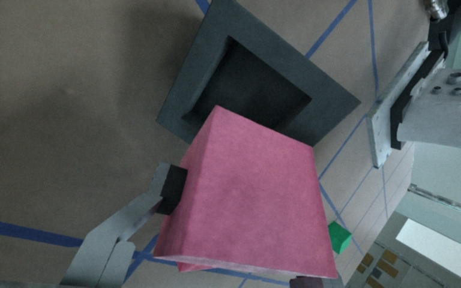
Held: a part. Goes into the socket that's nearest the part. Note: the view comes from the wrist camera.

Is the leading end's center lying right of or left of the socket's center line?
right
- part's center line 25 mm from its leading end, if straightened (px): (232, 176)
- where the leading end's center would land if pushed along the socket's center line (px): (243, 140)
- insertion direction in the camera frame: [0.19, -0.43, 0.88]
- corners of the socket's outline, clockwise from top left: (227, 32), (312, 99), (249, 166), (180, 118)
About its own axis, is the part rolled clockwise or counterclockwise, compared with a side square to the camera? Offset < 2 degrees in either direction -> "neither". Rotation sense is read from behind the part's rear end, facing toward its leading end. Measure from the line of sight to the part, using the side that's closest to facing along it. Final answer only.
clockwise
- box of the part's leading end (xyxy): [181, 102, 312, 181]
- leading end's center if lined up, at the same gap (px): (235, 117)
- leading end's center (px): (239, 153)
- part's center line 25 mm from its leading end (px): (236, 191)
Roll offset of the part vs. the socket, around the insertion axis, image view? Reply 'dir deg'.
ccw 2.8
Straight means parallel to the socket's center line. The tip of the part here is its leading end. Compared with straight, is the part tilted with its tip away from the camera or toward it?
It's tilted with its tip toward the camera.
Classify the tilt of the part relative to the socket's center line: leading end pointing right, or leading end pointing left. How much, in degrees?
12.7 degrees left
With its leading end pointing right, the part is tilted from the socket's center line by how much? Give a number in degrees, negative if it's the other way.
-12.7
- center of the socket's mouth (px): (240, 109)
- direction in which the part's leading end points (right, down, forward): [0.10, -0.80, 0.59]
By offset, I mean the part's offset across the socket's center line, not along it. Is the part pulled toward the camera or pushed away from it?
pushed
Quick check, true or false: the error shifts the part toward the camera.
False
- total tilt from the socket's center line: 28.2 degrees
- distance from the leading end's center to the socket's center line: 22.7 mm
